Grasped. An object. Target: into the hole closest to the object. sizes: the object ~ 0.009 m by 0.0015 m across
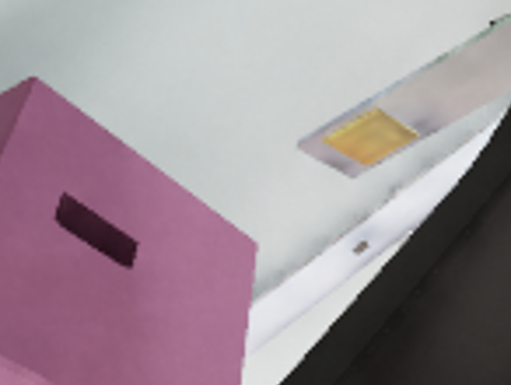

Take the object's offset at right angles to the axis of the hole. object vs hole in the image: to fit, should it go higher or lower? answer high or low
high
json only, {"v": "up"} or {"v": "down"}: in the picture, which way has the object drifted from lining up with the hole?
{"v": "down"}
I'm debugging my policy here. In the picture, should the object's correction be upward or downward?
Upward
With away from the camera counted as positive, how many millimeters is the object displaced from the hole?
5 mm
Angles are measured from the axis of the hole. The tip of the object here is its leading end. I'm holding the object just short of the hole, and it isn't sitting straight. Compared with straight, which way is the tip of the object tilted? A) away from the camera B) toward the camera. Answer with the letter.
A
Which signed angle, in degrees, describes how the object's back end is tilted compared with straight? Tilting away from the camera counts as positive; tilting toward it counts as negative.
-21°
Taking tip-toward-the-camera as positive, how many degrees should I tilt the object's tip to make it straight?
21 degrees
